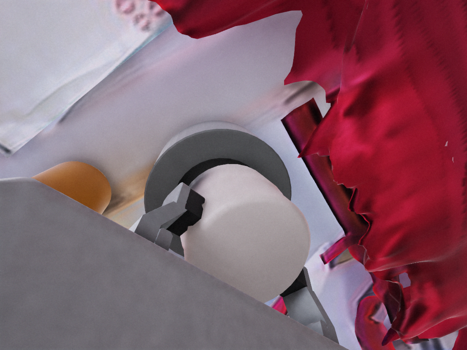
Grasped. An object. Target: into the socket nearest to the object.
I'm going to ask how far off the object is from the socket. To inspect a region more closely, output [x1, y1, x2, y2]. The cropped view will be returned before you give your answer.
[120, 90, 330, 300]
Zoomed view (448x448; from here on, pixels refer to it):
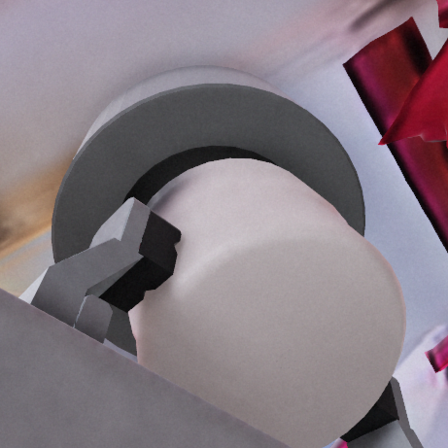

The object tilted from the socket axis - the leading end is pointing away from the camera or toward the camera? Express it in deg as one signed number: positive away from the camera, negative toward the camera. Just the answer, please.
2

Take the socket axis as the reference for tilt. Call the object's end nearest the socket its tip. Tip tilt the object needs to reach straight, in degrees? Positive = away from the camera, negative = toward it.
-2°

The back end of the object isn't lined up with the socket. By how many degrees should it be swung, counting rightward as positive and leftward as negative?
-6°

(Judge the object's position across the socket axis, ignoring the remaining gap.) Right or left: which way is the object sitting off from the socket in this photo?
right

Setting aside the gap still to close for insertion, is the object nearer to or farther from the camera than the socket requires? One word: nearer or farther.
nearer
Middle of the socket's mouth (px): [215, 241]
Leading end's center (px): [232, 260]
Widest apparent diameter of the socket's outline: 198 px
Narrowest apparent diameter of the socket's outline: 178 px
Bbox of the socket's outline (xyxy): [114, 146, 310, 325]
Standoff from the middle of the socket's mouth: 19.2 mm
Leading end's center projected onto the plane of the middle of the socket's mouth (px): [226, 235]
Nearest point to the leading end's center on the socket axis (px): [221, 266]
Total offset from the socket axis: 4.6 mm
